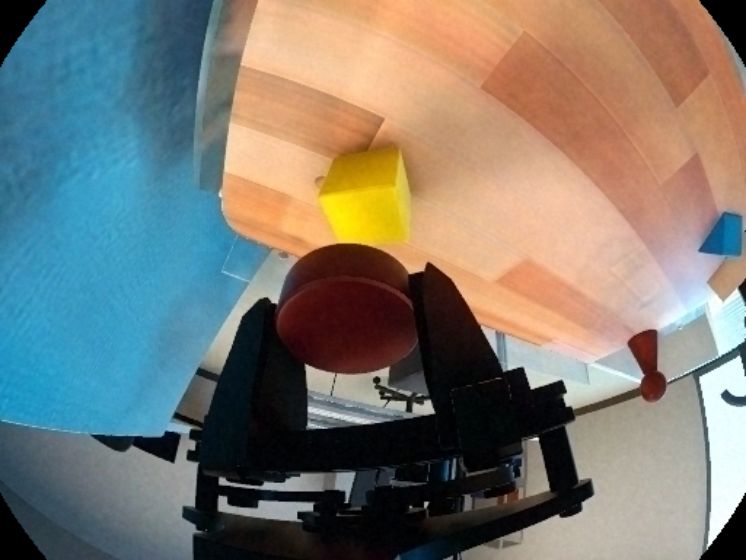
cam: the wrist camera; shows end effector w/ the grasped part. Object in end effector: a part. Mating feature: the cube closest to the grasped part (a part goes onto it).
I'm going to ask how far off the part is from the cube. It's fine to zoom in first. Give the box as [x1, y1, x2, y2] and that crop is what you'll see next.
[220, 140, 490, 410]
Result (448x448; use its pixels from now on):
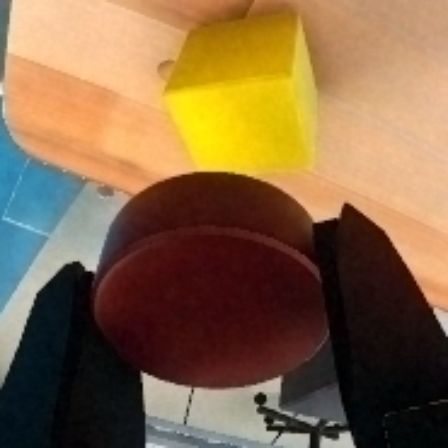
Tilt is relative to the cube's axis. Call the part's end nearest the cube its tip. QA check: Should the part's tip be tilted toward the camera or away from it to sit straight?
The tip should be tilted 16° toward the camera.
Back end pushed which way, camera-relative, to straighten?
Away from the camera.
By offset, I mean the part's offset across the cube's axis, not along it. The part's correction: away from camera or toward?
Toward the camera.
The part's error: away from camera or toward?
Away from the camera.
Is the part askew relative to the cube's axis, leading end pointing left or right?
left
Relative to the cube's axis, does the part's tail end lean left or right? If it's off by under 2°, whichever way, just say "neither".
right
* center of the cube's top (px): (240, 133)
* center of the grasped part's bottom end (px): (214, 260)
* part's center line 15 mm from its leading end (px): (212, 319)
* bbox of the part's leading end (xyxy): [107, 167, 322, 329]
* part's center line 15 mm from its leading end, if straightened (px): (200, 330)
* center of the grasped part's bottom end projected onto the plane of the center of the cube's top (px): (239, 139)
